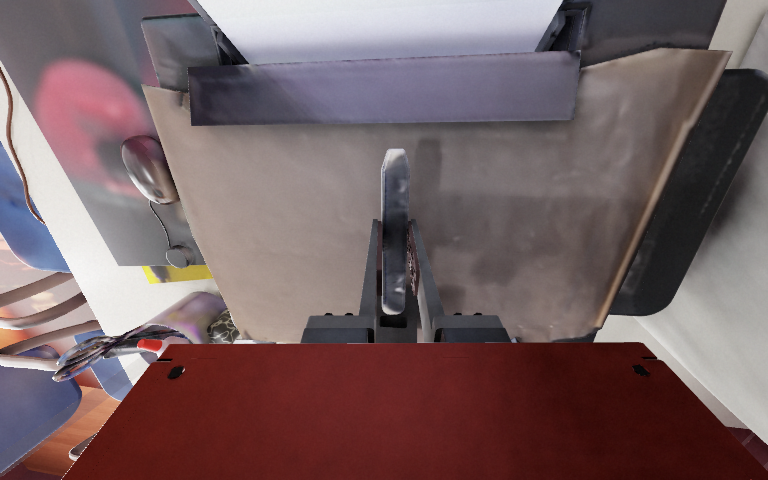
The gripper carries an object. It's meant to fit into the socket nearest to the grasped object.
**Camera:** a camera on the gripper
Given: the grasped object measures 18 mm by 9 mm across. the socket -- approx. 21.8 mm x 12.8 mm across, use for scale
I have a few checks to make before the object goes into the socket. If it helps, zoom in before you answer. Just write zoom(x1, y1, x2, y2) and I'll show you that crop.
zoom(350, 230, 460, 340)
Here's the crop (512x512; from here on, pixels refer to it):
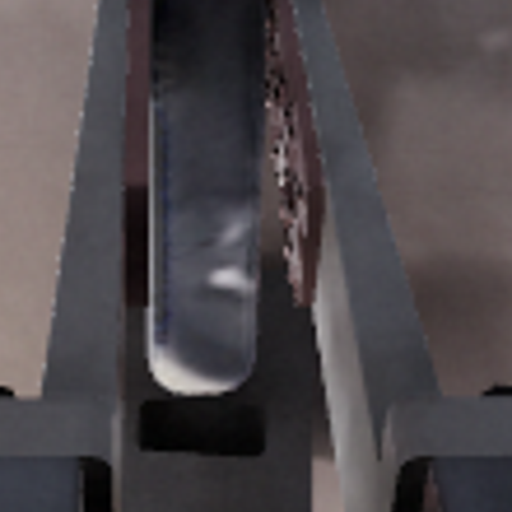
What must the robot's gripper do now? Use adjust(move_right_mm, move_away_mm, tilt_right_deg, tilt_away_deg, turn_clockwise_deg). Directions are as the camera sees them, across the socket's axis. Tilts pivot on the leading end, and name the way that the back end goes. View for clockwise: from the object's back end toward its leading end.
adjust(0.1, -8.4, -1, 0, 8)
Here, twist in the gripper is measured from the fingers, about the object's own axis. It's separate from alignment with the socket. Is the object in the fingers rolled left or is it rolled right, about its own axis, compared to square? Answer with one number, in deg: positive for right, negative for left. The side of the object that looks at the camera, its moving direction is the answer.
1
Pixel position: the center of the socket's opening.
[201, 427]
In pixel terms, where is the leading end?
[200, 381]
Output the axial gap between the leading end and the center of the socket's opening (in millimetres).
3 mm
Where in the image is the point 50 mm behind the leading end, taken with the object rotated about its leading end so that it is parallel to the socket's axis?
[200, 122]
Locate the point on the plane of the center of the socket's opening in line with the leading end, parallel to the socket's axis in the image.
[200, 393]
